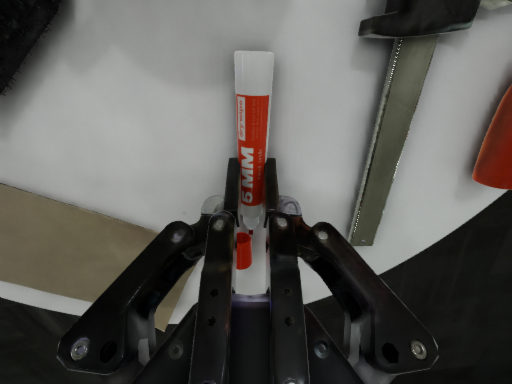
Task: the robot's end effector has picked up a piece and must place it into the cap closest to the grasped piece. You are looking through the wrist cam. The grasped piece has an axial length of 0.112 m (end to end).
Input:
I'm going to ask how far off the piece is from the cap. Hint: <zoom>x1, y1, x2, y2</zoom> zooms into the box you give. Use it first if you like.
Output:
<zoom>200, 180, 300, 280</zoom>
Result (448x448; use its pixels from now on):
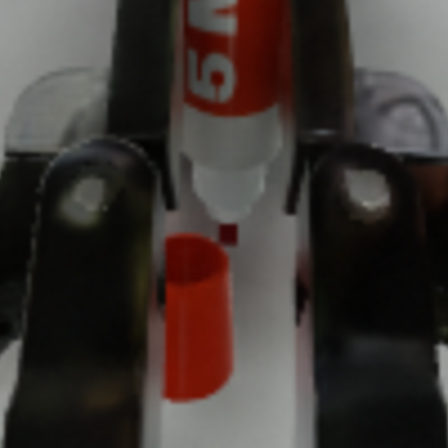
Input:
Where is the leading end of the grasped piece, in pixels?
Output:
(228, 238)
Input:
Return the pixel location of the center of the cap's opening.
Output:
(184, 260)
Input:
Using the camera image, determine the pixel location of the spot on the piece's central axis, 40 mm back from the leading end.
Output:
(231, 34)
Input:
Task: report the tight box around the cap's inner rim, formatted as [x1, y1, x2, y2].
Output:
[148, 237, 220, 284]
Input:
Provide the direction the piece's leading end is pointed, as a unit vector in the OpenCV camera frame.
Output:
[-0.03, 0.84, 0.54]
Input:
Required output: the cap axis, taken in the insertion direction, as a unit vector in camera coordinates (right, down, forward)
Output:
[-0.04, 0.89, 0.46]
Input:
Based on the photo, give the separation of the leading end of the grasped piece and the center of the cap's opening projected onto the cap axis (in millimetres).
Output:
3.5 mm
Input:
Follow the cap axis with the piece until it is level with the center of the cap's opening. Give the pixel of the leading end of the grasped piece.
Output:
(227, 255)
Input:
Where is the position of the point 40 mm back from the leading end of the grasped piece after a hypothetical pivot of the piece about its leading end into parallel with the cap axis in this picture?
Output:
(236, 22)
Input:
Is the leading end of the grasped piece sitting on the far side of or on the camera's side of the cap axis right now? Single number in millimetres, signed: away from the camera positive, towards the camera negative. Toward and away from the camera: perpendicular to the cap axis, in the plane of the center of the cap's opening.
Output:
1.5
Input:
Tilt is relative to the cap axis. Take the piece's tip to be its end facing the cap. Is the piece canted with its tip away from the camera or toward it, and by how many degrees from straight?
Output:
Tip away from the camera, 5°
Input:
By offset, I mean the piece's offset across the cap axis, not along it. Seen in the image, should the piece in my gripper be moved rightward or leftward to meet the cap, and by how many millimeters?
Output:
Leftward, 7.1 mm
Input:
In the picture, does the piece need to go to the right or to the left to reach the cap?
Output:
It needs to go to the left.
